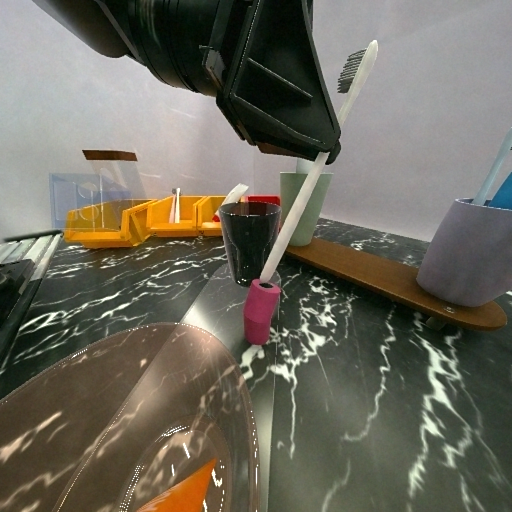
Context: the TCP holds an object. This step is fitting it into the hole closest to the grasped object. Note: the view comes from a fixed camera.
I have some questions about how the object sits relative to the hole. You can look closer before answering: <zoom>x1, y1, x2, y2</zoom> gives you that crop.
<zoom>210, 210, 310, 310</zoom>
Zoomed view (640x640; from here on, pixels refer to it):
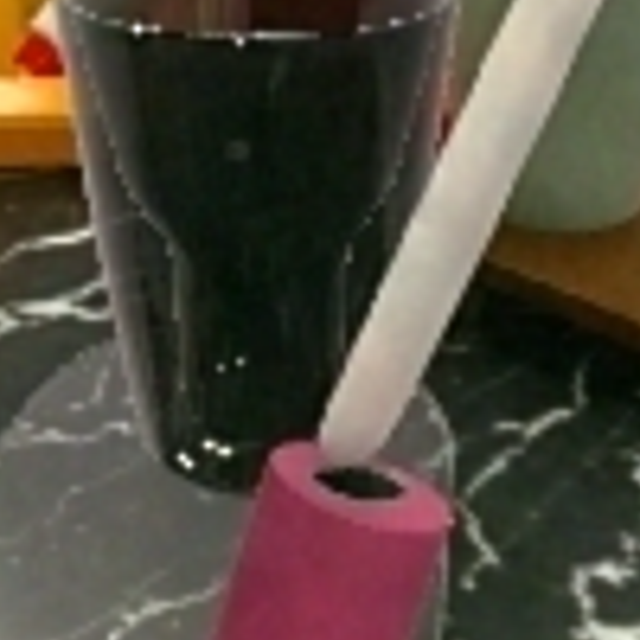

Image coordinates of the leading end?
[340, 460]

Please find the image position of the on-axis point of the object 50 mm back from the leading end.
[485, 153]

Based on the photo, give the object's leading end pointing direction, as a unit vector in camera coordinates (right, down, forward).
[-0.38, 0.89, 0.25]

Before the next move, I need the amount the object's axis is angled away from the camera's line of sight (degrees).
67.4 deg

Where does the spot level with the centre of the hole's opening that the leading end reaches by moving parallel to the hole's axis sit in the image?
[336, 474]

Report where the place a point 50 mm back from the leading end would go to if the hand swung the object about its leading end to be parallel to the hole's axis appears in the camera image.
[446, 139]

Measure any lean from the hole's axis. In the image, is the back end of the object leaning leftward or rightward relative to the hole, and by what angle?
Rightward, 6.6°

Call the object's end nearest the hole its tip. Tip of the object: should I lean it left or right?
Right.

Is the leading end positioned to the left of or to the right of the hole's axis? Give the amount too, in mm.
Left, 3.9 mm

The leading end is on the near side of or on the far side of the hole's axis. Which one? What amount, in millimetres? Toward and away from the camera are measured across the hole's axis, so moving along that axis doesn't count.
Hard to tell from this view: probably between 2.0 mm to the near side and 11.0 mm to the far side. A closer look or another angle would help.

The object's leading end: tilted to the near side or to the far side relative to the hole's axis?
Far side

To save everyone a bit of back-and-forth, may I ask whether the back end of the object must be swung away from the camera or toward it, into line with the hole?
Away
